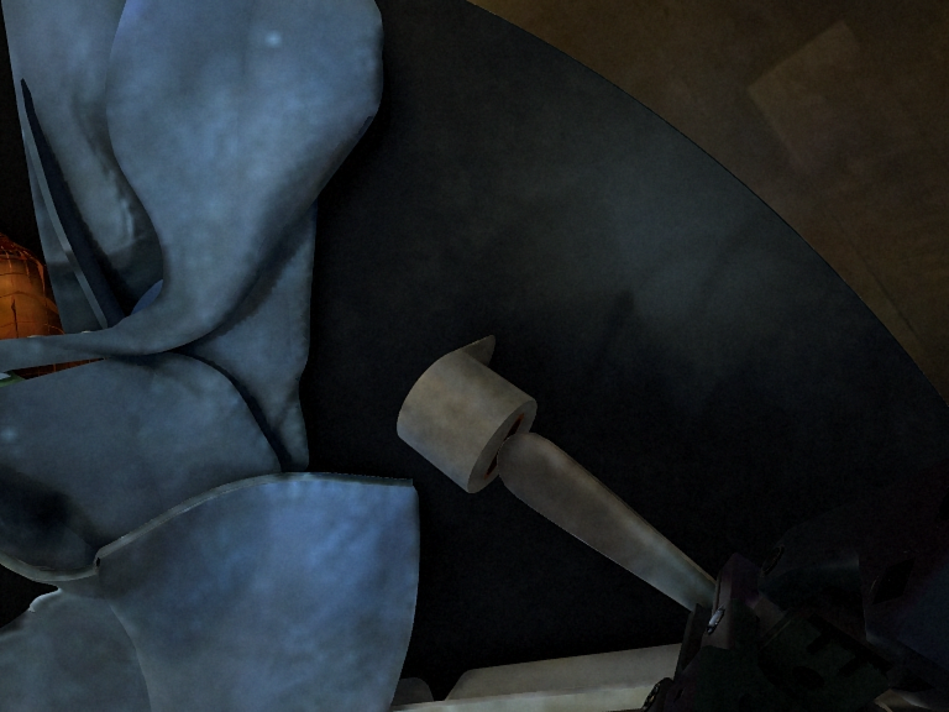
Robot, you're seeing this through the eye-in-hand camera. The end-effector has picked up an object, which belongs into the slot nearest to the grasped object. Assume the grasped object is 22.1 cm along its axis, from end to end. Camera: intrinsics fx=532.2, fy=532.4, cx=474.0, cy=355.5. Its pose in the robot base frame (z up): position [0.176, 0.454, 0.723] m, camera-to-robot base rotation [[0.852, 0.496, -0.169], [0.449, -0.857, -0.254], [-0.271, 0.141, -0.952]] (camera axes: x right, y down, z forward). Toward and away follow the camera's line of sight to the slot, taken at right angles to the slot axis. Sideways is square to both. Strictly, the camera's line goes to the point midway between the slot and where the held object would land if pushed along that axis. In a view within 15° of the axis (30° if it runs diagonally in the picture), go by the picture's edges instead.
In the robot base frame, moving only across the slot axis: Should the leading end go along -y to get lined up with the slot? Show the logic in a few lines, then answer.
Move toward the bottom of the picture ≈ -0.1 mm, along [-0.09, -0.92, 0.37]
Move to the far side ≈ 5.2 mm, along [0.22, -0.38, -0.90]
y: -0.1 × -0.92 + 5.2 × -0.38 = -1.9 mm
Answer: Yes
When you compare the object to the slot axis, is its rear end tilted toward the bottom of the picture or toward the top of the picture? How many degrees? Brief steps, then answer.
Leading end at (501, 445)
50 mm back along its center line: (641, 550)
If it were straight, that would be at (641, 549)
The difference has a component of 0.8 px toward the bottom of the picture
At about 3.61 px/mm, that's 0.8 / 3.61 = 0.2 mm
Its rear end leans asin(0.2 / 50) = 0° that way
Answer: 0°
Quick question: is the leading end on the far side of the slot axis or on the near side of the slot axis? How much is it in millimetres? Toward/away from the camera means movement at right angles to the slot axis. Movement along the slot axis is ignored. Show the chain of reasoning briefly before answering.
Leading end at (501, 445), slot at (503, 447)
Gap along the axis ≈ 0.5 mm
Pushed straight in, it lands at (500, 444)
Its miss has a component of 4.2 px to the near side
Scale that way ≈ 0.81 px/mm
Offset = 4.2 / 0.81 = 5.2 mm
Answer: Near side, 5.2 mm
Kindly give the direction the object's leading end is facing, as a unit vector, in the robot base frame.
[-0.97, 0.00, -0.25]
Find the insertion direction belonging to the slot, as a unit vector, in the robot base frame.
[-0.97, 0.00, -0.24]
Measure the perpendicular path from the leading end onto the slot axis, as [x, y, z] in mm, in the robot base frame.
[1.1, -1.9, -4.7]
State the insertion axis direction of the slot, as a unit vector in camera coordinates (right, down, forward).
[-0.76, -0.52, 0.39]
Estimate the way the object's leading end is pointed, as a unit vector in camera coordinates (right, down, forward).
[-0.76, -0.52, 0.40]
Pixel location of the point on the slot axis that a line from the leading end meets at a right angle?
(505, 448)
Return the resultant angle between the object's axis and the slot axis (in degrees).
1°
